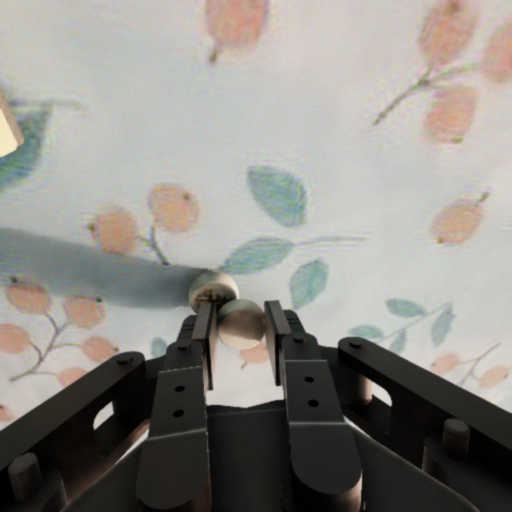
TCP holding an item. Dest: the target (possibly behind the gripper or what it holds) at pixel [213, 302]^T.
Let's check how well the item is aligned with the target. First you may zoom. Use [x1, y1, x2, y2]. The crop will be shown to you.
[180, 240, 330, 390]
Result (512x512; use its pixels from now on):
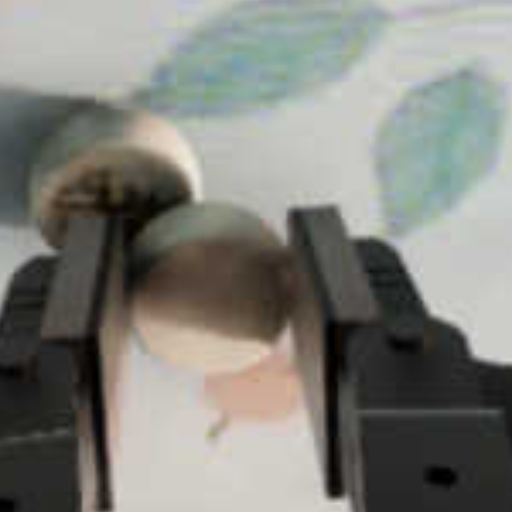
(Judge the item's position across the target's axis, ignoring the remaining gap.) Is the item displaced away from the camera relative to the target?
Yes
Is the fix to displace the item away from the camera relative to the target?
No
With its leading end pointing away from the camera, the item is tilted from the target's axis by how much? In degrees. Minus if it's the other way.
6
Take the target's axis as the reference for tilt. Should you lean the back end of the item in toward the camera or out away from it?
away
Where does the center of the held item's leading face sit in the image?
(207,267)
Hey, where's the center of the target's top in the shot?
(114,212)
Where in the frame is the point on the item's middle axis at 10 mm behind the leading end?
(209,309)
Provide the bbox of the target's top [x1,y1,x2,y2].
[31, 144, 197, 275]
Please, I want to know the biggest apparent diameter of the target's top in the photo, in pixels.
166
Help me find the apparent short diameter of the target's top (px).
131
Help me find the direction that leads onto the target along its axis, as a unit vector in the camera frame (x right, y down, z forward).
[-0.07, -0.50, 0.86]
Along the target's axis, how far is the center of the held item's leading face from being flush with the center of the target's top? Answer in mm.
2.1 mm
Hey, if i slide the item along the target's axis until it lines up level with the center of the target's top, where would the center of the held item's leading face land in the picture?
(206,257)
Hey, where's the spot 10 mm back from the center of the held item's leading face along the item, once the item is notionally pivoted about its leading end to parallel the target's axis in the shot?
(209,314)
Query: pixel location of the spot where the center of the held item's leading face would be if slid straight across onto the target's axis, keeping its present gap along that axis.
(114,221)
